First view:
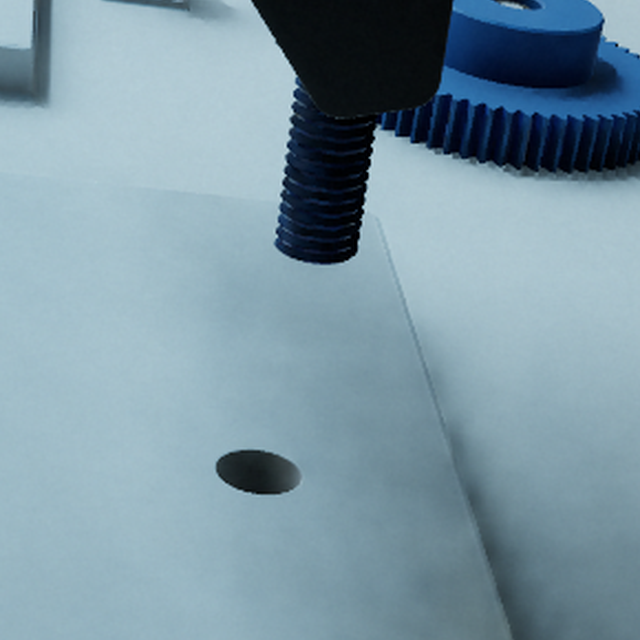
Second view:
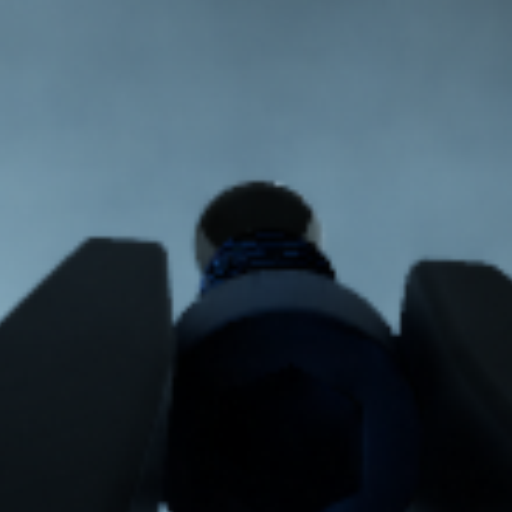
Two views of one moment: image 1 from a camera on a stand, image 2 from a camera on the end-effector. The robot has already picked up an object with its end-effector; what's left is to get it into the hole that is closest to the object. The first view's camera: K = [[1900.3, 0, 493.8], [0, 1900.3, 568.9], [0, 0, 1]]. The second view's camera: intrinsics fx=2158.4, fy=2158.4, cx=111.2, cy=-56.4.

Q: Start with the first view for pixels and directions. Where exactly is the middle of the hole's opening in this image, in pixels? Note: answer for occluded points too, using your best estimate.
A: (259, 471)
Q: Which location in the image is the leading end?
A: (316, 247)
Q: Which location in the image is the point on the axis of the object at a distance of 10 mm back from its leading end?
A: (329, 153)
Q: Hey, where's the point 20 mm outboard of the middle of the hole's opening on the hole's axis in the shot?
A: (283, 301)
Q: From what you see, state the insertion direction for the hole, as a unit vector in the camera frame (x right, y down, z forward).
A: [-0.19, 0.83, 0.53]
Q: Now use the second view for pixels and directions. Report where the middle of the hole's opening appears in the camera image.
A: (259, 245)
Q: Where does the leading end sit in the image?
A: (268, 295)
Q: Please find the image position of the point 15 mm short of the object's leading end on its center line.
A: (277, 365)
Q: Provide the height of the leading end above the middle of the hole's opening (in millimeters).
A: 26.1
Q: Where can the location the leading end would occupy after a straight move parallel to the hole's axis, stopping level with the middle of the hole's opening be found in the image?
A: (257, 209)
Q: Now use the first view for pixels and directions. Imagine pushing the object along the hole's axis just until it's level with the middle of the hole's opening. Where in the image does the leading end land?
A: (282, 471)
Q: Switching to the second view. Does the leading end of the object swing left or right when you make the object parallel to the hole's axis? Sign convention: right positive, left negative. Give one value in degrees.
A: 0
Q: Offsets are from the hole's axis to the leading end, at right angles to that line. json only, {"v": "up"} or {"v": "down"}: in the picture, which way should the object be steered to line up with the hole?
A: {"v": "down"}
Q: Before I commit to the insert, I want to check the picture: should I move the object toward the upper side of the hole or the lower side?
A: Move it toward the lower side in the picture.
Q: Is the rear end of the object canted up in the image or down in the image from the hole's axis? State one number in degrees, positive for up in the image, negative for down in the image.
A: -1
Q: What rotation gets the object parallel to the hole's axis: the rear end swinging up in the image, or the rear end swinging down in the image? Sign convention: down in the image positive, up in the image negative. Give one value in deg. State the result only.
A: -1
